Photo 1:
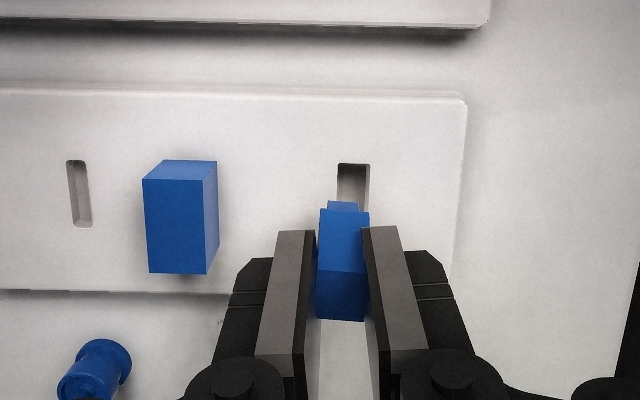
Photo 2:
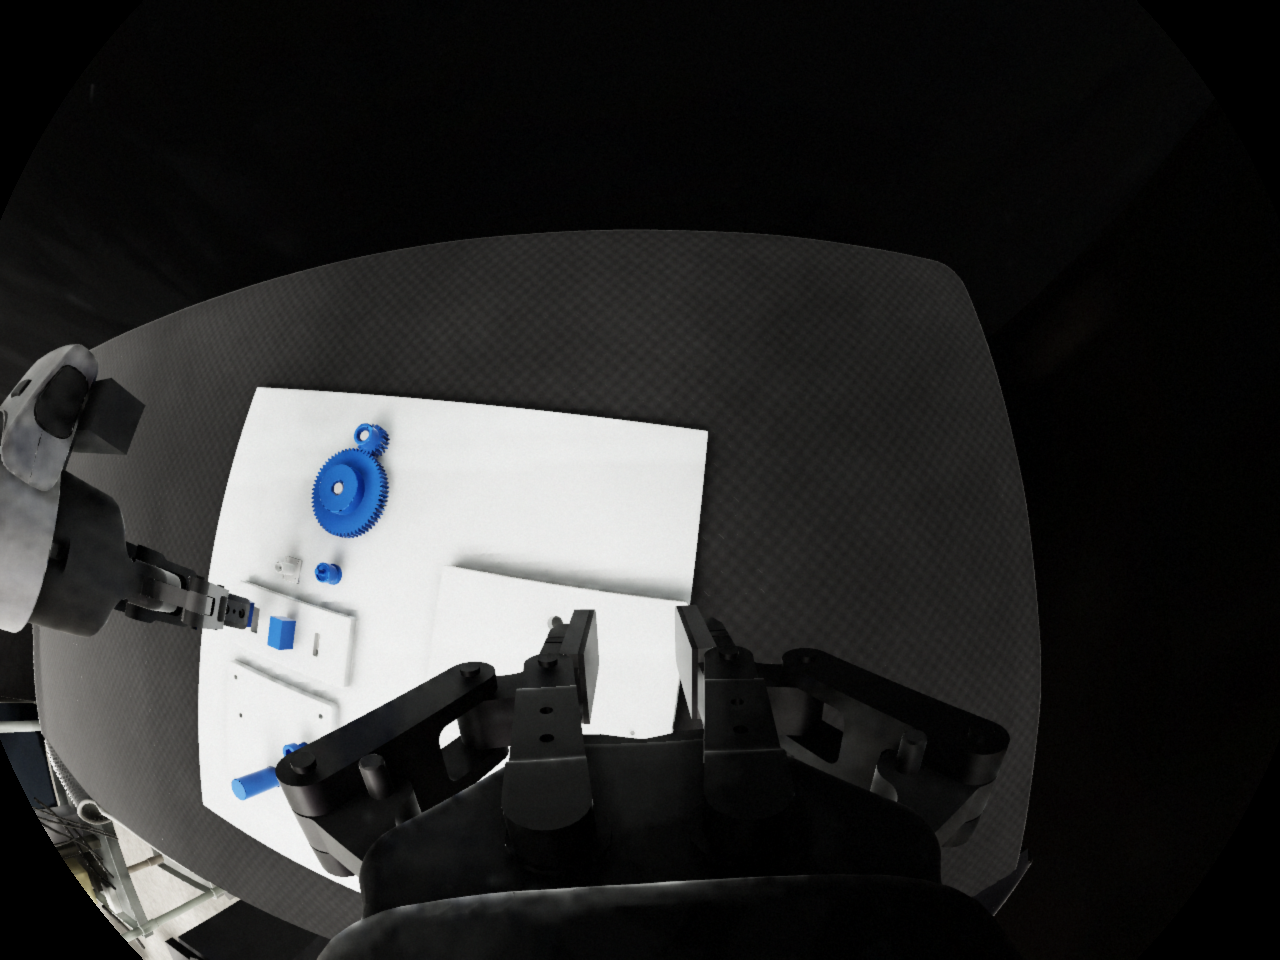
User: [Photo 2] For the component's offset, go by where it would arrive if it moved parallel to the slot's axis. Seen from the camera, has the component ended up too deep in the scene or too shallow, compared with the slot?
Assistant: Too shallow
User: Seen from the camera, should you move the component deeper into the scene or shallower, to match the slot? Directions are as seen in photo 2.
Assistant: Deeper
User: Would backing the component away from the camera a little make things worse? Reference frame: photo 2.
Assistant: No
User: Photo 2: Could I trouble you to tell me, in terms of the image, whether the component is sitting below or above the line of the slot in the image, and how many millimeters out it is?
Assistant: Above, 4.5 mm
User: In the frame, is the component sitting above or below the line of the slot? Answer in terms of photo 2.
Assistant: Above
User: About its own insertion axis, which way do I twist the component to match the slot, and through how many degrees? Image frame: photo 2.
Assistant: Counterclockwise, through 4 degrees.
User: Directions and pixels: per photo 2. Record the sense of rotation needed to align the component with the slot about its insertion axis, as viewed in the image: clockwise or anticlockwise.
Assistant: anticlockwise
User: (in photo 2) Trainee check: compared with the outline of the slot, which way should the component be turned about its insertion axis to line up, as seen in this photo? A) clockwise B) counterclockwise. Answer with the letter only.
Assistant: B
